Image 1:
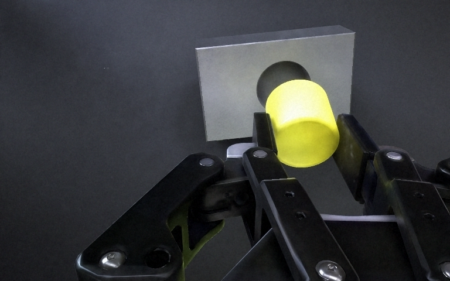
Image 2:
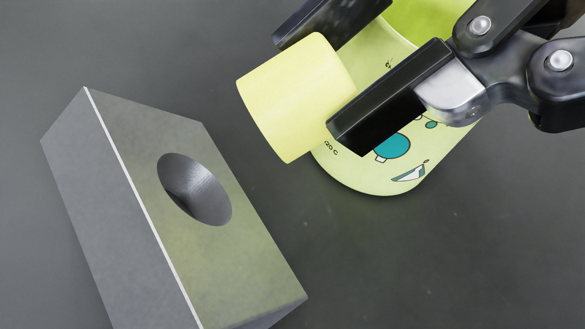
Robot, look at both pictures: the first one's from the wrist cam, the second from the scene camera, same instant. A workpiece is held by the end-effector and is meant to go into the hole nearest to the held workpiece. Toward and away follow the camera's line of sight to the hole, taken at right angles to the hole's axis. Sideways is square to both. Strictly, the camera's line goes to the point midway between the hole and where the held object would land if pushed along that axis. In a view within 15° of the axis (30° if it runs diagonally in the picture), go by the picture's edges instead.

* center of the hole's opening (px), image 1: (283, 88)
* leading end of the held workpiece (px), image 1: (296, 106)
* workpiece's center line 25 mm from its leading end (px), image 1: (303, 138)
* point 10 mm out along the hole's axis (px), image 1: (287, 93)
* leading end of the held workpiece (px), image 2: (262, 122)
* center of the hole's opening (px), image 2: (196, 188)
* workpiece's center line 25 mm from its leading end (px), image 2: (330, 80)
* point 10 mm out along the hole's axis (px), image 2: (215, 169)
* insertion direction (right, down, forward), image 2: [-0.71, 0.64, 0.30]
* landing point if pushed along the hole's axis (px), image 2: (194, 189)
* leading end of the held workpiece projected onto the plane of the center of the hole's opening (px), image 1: (282, 85)
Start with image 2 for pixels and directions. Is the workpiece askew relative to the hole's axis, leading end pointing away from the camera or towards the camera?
towards
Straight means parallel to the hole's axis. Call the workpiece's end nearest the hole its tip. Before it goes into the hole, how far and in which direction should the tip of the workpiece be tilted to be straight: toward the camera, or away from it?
9° away from the camera
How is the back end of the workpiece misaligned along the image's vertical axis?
Tilted down
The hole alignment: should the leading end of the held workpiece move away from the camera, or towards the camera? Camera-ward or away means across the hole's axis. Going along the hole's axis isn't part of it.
away
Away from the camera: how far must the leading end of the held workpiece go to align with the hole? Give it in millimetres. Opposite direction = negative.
1.7
